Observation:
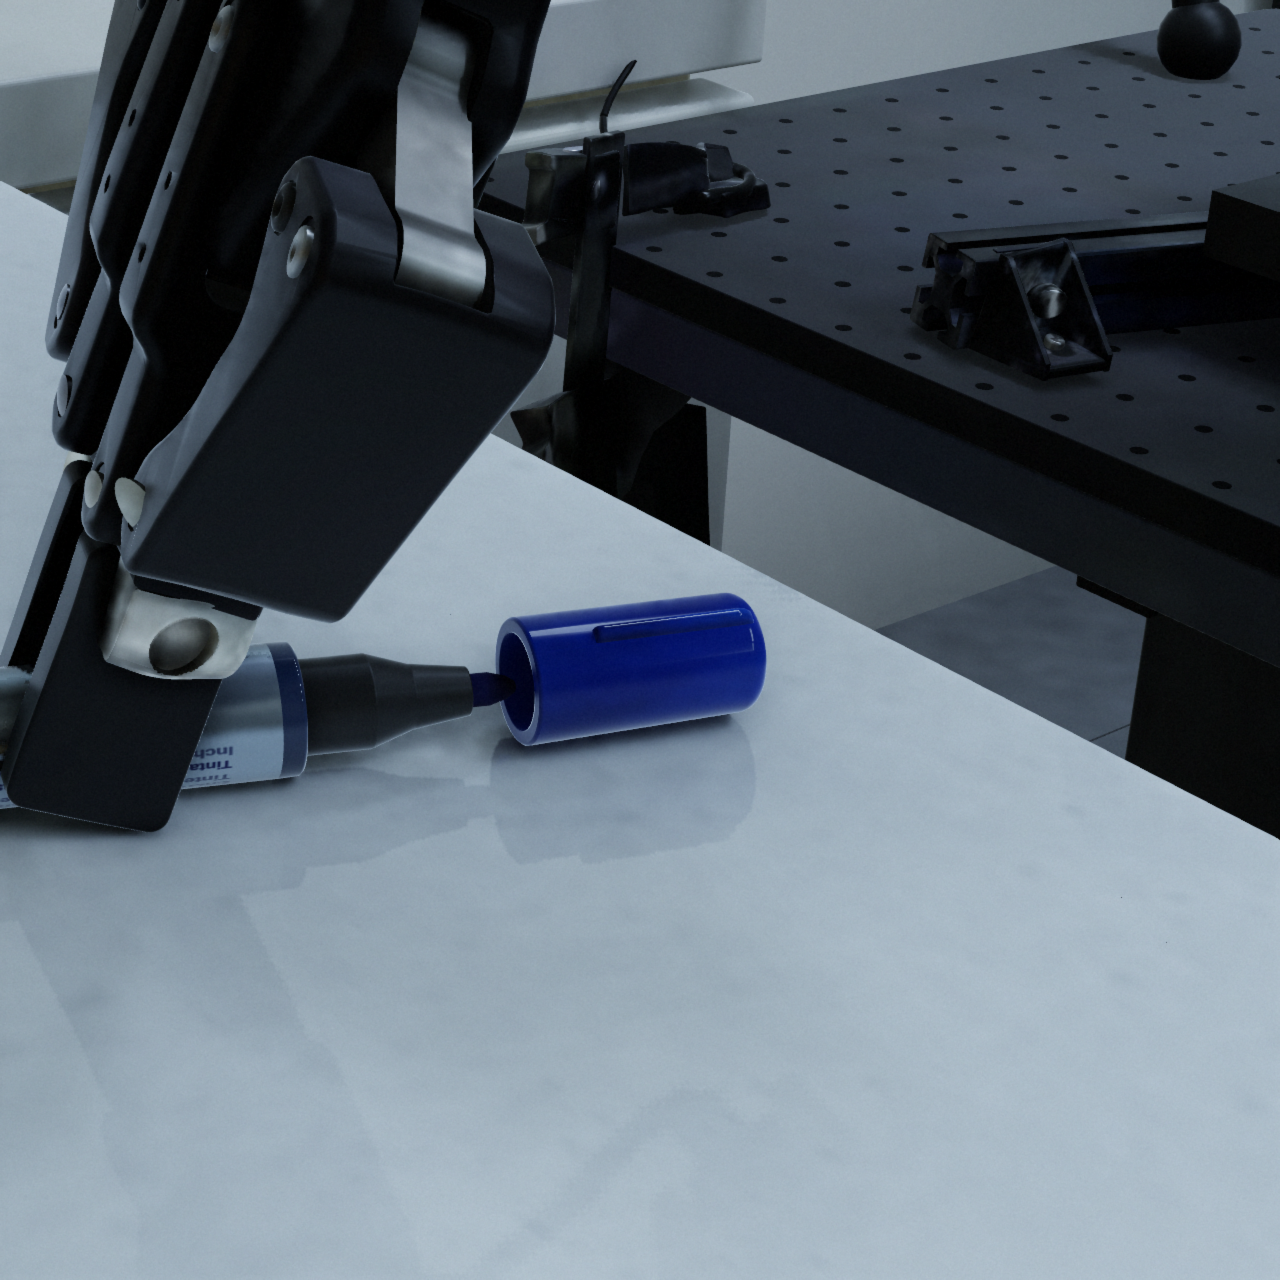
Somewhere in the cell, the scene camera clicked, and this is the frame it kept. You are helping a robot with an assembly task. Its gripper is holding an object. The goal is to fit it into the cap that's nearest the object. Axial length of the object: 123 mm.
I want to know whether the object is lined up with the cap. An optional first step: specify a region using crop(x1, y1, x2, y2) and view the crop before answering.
crop(330, 540, 560, 770)
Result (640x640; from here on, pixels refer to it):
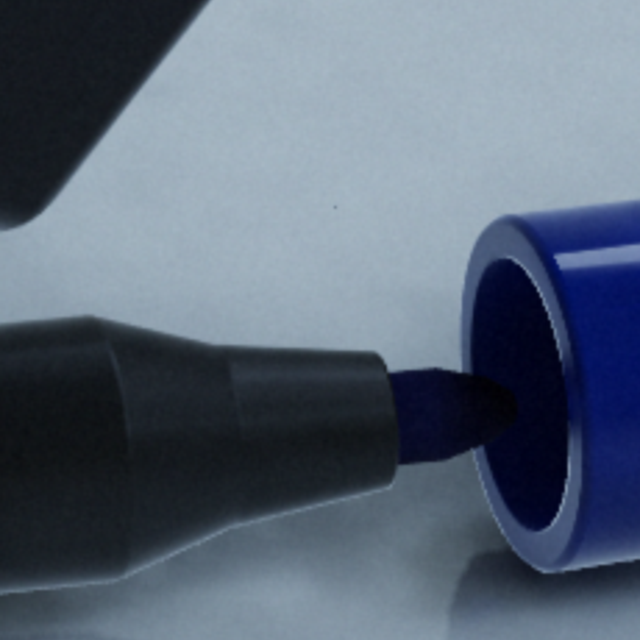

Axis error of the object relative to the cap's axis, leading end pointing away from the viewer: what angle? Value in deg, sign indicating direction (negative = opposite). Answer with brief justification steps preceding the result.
Leading end at (518, 406)
20 mm back along its center line: (121, 445)
If it were straight, that would be at (130, 459)
The difference has a component of 8.4 px away from the viewer
At about 5.87 px/mm, that's 8.4 / 5.87 = 1.4 mm
Its rear end leans asin(1.4 / 20) = 4° that way, so its leading end points toward the viewer
Answer: -4

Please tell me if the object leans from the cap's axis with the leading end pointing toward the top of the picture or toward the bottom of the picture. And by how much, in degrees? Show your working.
Leading end at (518, 406)
20 mm back along its center line: (121, 445)
If it were straight, that would be at (130, 459)
The difference has a component of 14.6 px toward the top of the picture
At about 20.69 px/mm, that's 14.6 / 20.69 = 0.7 mm
Its rear end leans asin(0.7 / 20) = 2° that way, so its leading end points toward the bottom of the picture
Answer: Down, 2°
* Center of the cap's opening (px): (520, 394)
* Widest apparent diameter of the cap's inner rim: 275 px
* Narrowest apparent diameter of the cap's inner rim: 91 px
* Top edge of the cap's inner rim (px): (501, 256)
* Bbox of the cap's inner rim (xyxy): [471, 257, 570, 531]
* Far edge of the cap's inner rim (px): (475, 400)

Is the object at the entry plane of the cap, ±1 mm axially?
Yes
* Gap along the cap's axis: 0.1 mm
